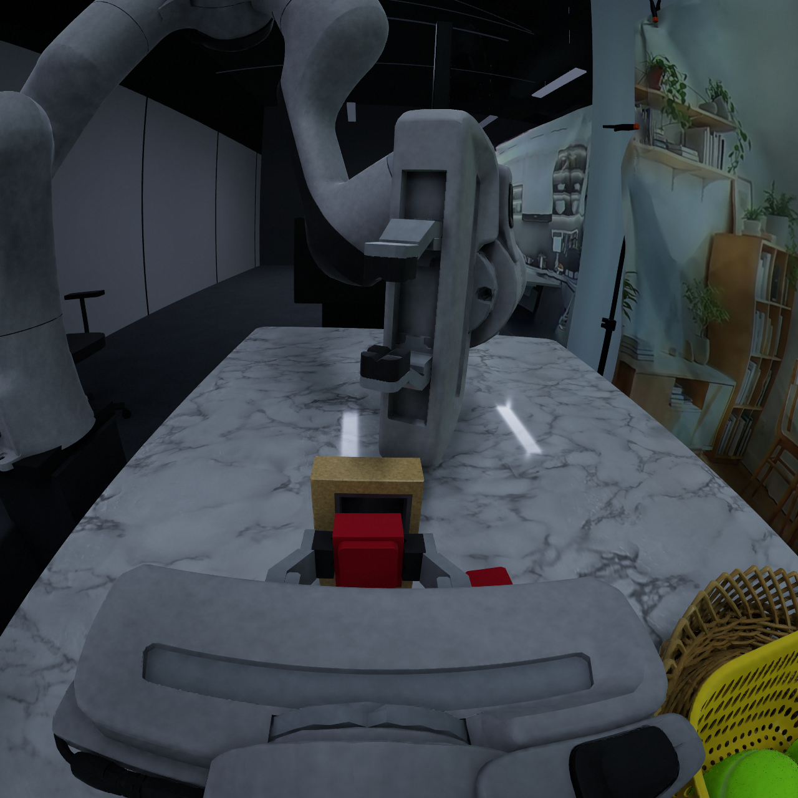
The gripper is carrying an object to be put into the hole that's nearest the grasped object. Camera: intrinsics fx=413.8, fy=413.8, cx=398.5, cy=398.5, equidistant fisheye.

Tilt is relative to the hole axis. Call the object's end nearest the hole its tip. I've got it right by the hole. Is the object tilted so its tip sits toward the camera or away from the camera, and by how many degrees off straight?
Tip away from the camera, 6°

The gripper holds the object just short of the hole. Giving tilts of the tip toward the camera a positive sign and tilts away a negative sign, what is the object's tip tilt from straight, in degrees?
-6°

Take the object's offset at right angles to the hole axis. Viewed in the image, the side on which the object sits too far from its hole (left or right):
Left

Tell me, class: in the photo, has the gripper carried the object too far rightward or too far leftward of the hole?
It has carried it too far leftward.
